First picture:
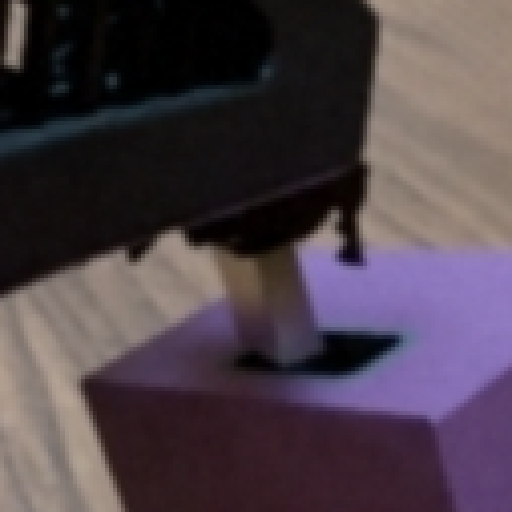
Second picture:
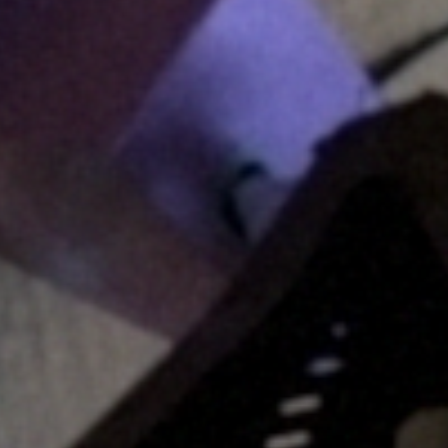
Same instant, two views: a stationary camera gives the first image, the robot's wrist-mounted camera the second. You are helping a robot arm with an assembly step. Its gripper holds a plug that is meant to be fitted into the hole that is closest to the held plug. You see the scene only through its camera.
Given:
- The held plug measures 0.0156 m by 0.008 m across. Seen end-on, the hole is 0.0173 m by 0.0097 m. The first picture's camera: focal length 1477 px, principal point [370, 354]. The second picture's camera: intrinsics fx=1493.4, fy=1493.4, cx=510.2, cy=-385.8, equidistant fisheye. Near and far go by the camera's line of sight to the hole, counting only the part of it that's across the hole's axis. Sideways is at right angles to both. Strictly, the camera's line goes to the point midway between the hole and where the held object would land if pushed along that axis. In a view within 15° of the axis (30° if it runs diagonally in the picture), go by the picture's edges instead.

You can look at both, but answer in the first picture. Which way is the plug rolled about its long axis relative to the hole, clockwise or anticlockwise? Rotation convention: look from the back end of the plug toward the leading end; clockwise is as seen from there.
clockwise
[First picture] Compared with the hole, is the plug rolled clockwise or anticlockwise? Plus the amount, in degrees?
22° clockwise
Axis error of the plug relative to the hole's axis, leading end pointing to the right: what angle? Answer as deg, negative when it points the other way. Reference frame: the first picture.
0
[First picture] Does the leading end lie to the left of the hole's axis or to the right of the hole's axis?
left
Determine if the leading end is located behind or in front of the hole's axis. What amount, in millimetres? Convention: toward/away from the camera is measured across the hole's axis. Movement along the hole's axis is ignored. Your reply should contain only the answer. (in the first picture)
1 mm behind
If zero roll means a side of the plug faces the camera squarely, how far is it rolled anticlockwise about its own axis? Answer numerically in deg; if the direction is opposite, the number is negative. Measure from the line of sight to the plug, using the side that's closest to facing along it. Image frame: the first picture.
18
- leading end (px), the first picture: [281, 344]
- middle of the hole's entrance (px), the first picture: [316, 351]
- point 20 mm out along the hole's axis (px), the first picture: [261, 158]
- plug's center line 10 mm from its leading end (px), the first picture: [253, 250]
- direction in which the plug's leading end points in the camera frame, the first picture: [0.25, 0.91, 0.34]
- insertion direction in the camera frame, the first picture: [0.25, 0.91, 0.35]
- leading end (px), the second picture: [259, 222]
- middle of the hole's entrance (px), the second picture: [269, 221]
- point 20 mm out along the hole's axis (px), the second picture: [388, 238]
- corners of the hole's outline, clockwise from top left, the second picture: [251, 152], [319, 231], [286, 288], [214, 211]
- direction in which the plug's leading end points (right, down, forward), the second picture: [-0.82, 0.16, 0.55]
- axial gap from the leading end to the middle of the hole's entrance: 1 mm
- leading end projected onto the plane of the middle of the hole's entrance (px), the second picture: [251, 221]
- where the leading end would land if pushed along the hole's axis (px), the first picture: [284, 357]
